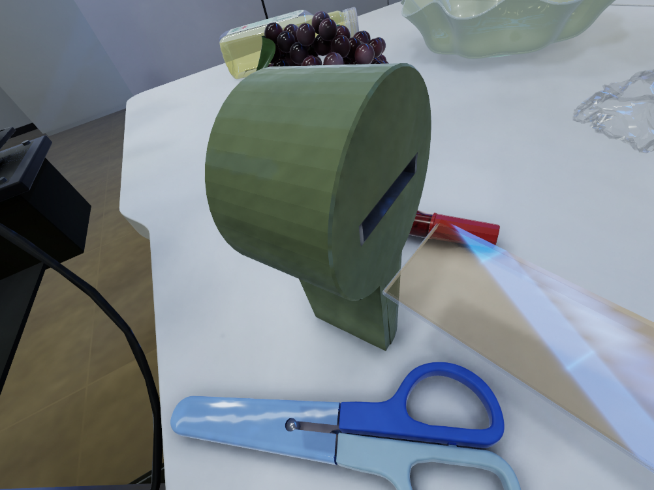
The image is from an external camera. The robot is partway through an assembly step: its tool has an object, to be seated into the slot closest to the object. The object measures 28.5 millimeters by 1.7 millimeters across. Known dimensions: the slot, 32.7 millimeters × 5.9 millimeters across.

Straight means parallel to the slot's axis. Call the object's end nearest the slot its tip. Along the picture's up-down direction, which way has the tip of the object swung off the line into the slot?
Upward
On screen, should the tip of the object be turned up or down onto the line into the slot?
down
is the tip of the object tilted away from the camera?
no
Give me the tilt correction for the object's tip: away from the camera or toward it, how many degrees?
Away from the camera, 2°
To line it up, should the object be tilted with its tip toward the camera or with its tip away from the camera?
Tilt it 2° with its tip away from the camera.
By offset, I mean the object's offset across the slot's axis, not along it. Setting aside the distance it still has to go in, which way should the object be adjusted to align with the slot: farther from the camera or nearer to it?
Nearer
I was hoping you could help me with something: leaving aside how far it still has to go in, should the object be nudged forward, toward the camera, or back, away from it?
forward
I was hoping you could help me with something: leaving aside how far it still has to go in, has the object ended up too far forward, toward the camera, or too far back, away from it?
back
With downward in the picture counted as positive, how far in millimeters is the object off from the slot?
+13.4 mm
